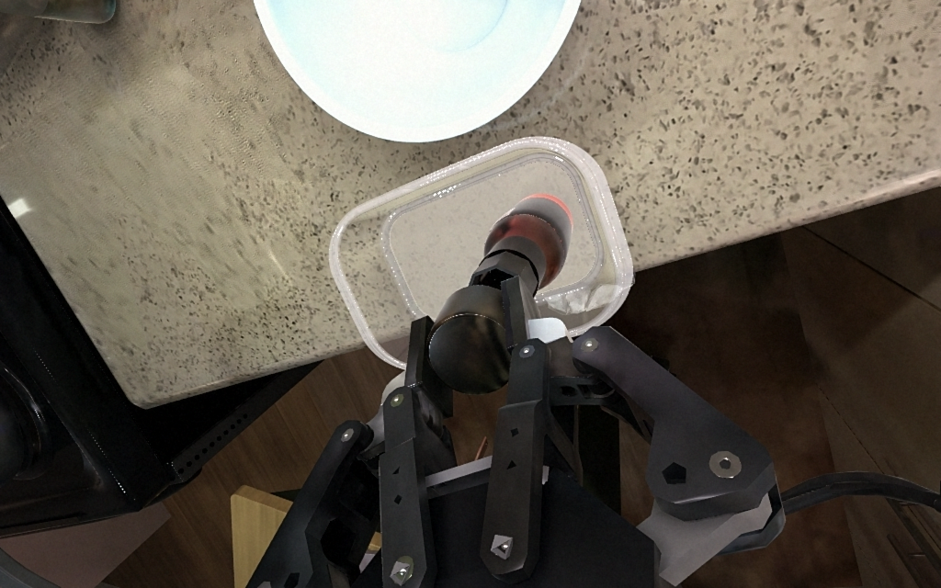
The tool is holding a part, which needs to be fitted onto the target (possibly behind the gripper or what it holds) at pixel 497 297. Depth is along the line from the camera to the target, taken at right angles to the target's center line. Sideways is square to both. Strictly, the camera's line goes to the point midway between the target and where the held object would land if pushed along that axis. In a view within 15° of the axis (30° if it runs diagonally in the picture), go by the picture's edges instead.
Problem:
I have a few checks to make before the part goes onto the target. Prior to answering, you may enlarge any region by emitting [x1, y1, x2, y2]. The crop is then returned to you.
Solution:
[430, 240, 580, 390]
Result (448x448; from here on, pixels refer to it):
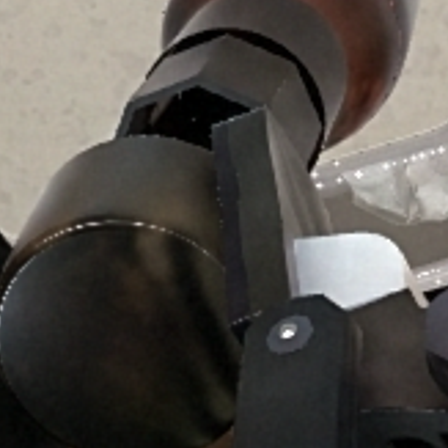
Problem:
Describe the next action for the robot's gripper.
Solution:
Tilt the part's back end 7° left, pivoting on its leading end. Move the part 0.6 cm closer to the camera. Then push it straight on.
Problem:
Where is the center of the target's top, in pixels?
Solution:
(200, 172)
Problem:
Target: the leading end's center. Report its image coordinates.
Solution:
(152, 253)
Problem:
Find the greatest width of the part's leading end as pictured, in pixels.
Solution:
253 px
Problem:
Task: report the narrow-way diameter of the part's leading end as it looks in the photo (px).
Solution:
227 px
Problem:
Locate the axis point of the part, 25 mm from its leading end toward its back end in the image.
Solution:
(126, 346)
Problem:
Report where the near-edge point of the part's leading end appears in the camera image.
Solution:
(213, 150)
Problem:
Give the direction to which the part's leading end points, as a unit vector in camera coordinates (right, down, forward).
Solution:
[0.14, -0.38, 0.91]
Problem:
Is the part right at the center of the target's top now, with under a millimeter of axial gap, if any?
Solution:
no
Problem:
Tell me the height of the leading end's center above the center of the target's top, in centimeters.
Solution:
1.8 cm
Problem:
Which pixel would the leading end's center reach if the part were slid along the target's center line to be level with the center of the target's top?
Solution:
(181, 204)
